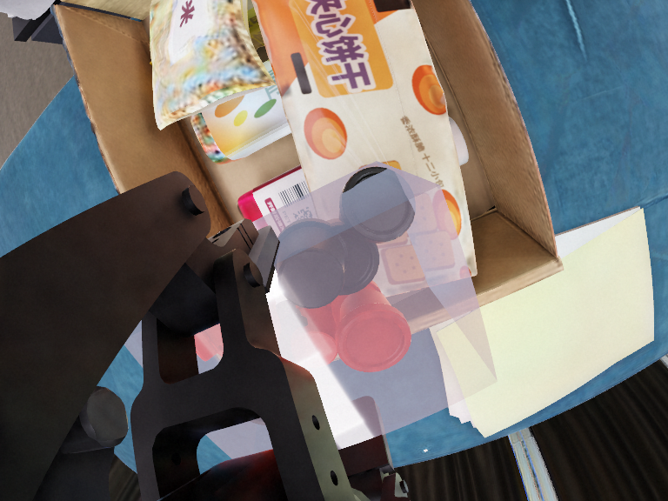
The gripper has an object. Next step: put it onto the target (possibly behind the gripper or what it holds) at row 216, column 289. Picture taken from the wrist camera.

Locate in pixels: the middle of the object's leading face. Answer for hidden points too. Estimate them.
(314, 271)
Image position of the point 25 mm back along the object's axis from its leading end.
(315, 292)
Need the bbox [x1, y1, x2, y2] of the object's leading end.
[194, 160, 428, 359]
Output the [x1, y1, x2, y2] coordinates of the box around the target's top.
[240, 166, 334, 258]
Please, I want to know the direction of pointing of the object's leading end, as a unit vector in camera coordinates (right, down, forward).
[-0.07, -0.33, 0.94]
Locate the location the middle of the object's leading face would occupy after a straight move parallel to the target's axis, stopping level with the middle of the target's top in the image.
(331, 230)
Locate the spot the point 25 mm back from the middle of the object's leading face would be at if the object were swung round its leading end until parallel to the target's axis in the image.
(306, 292)
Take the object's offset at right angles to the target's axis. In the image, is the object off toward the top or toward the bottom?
Bottom
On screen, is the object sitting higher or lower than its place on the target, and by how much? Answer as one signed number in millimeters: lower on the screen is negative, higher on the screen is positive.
-10 mm
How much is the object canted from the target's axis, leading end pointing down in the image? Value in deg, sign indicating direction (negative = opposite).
1
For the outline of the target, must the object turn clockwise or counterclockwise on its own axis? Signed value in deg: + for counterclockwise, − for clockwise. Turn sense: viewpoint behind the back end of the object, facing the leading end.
-1
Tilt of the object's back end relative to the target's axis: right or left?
Right
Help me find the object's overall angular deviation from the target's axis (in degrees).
10
